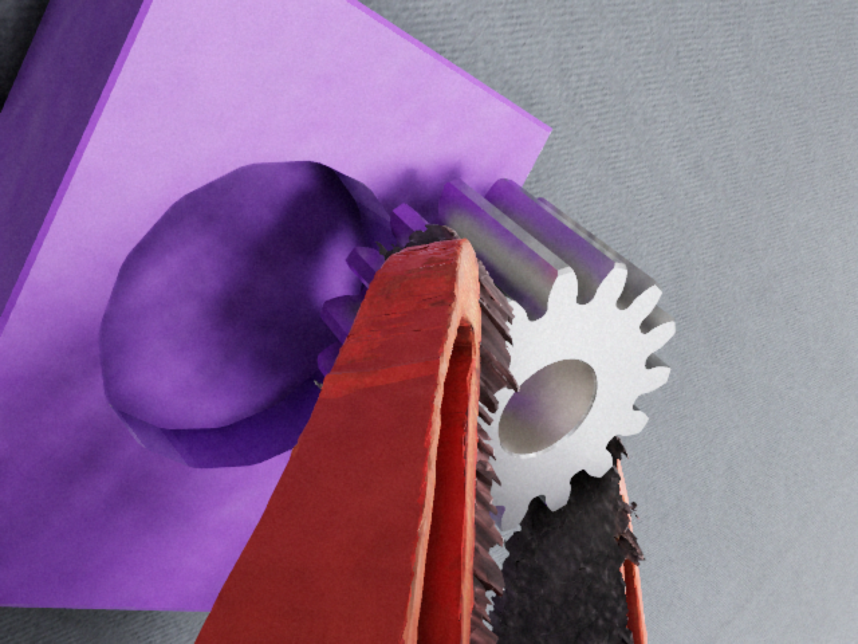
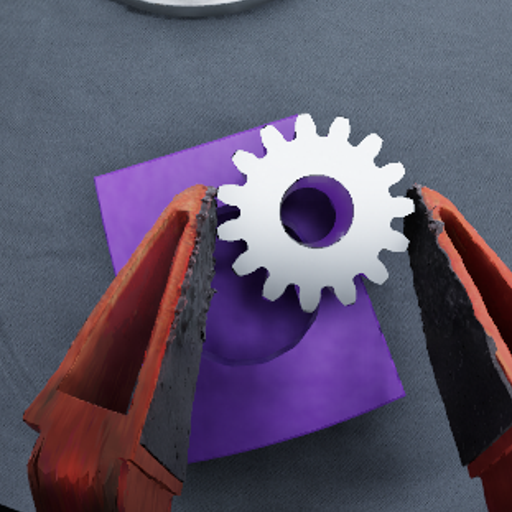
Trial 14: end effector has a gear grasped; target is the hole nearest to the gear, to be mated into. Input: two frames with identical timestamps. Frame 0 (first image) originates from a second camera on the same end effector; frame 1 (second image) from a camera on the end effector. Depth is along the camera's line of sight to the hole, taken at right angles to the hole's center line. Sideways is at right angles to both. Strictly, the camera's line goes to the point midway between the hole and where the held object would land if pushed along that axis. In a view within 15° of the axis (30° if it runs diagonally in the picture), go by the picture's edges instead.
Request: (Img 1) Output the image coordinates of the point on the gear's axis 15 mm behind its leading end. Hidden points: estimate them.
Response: (503, 364)
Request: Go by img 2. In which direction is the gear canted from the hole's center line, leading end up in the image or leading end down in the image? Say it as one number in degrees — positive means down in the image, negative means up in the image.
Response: -8
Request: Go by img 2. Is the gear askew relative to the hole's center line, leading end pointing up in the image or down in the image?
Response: Up
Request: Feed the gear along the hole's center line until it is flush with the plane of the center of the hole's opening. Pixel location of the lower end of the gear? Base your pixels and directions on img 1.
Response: (424, 292)
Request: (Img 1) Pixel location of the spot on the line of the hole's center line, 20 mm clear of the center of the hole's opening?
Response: (344, 393)
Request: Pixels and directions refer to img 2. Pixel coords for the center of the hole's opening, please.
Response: (237, 285)
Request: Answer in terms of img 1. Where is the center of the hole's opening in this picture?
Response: (267, 323)
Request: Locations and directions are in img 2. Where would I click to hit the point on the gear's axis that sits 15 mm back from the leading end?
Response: (312, 213)
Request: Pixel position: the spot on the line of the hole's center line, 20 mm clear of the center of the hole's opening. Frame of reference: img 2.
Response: (230, 285)
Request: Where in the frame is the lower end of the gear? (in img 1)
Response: (447, 308)
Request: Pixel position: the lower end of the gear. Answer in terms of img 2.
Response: (307, 215)
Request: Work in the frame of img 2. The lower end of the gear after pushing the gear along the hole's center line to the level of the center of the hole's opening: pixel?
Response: (306, 218)
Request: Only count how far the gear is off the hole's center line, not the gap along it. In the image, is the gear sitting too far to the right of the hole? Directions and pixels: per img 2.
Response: Yes
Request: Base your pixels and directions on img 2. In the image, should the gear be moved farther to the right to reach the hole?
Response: No
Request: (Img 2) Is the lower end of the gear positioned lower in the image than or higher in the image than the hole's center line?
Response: Higher
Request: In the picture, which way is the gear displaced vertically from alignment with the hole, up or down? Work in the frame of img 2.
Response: Up
